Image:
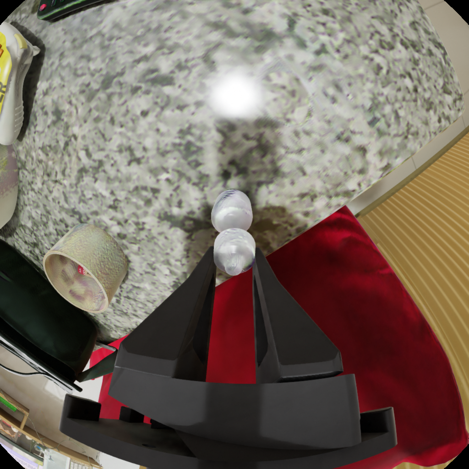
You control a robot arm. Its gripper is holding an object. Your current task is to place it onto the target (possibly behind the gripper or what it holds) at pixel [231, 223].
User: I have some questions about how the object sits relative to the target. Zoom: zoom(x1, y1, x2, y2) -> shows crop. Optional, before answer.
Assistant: zoom(170, 190, 290, 310)
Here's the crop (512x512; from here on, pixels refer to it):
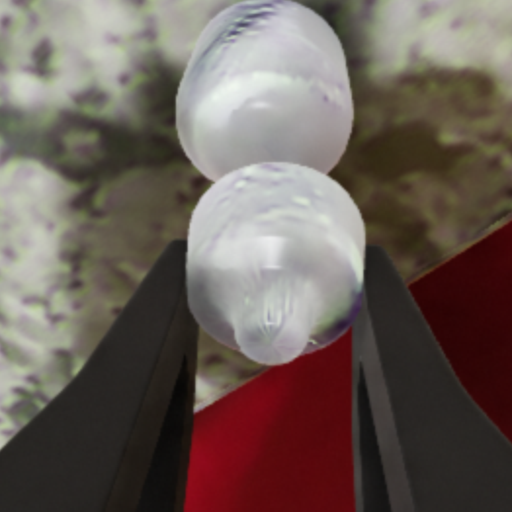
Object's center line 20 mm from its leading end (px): (271, 338)
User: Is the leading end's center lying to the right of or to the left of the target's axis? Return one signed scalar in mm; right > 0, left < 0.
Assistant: +3
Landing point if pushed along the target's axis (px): (283, 132)
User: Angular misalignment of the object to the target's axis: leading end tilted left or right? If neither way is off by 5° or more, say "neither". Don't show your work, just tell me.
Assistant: neither
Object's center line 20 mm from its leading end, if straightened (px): (271, 331)
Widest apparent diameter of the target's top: 108 px
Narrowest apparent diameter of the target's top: 93 px
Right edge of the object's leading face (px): (363, 237)
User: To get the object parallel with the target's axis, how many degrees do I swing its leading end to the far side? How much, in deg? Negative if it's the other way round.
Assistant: +3
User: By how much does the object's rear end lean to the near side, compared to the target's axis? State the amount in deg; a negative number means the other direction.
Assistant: -3
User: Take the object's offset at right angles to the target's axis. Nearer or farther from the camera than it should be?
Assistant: nearer
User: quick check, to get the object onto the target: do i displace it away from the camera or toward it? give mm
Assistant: away from the camera, 2 mm
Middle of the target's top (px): (260, 144)
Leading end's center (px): (277, 231)
